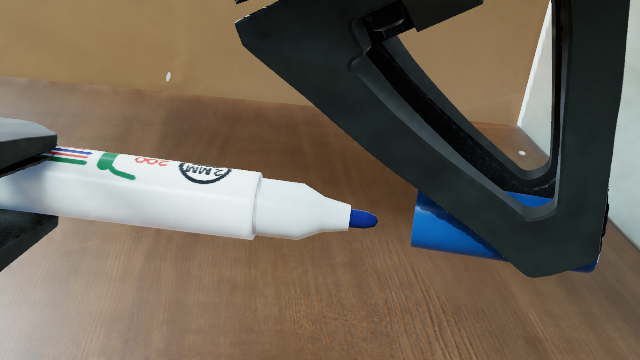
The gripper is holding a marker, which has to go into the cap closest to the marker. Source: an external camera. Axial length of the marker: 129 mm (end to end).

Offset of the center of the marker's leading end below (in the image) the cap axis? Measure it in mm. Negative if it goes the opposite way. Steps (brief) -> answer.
Leading end at [378, 221], cap at [415, 212]
Gap along the axis ≈ 8.1 mm
Pushed straight in, it lands at [414, 227]
Its miss has a component of 14.7 px toward the bottom of the picture
Scale that way ≈ 4.5 px/mm
Offset = 14.7 / 4.5 = 3.3 mm
Answer: 3.3
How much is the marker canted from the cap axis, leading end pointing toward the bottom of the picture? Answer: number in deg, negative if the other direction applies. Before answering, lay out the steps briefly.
Leading end at [378, 221]
50 mm back along its center line: [159, 193]
If it were straight, that would be at [169, 188]
The difference has a component of 6.3 px toward the bottom of the picture
At about 4.31 px/mm, that's 6.3 / 4.31 = 1.5 mm
Its back end leans asin(1.5 / 50) = 2° that way, so its leading end points toward the top of the picture
Answer: -2
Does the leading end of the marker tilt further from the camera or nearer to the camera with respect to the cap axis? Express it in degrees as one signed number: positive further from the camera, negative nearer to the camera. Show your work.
Leading end at [378, 221]
50 mm back along its center line: [159, 193]
If it were straight, that would be at [169, 188]
The difference has a component of 11.2 px nearer to the camera
At about 1.6 px/mm, that's 11.2 / 1.6 = 7.0 mm
Its back end leans asin(7.0 / 50) = 8° that way, so its leading end points further from the camera
Answer: 8
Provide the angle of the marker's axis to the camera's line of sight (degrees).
87 degrees
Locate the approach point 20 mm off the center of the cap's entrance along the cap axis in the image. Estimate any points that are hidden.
[327, 198]
